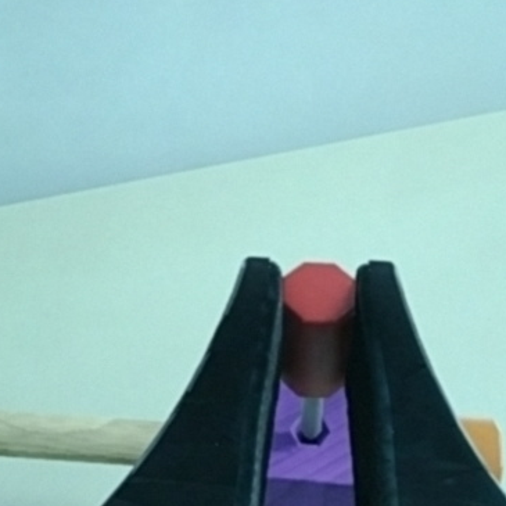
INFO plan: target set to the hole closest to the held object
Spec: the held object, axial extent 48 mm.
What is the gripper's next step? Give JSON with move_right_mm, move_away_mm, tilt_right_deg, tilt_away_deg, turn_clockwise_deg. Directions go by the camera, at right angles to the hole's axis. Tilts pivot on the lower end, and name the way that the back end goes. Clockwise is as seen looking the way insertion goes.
{"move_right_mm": -0.3, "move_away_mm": 1.8, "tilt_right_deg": 1, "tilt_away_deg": -3, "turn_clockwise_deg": 0}
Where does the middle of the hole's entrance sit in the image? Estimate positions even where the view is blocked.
[309, 430]
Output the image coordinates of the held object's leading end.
[310, 434]
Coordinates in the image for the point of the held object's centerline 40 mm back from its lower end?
[317, 318]
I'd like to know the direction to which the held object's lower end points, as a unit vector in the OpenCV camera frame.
[-0.03, 0.62, 0.79]
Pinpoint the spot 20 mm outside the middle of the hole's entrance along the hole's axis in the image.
[313, 383]
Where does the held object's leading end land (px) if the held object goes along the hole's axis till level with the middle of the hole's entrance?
[310, 438]
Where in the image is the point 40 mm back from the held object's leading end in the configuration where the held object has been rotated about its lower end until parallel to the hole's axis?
[319, 330]
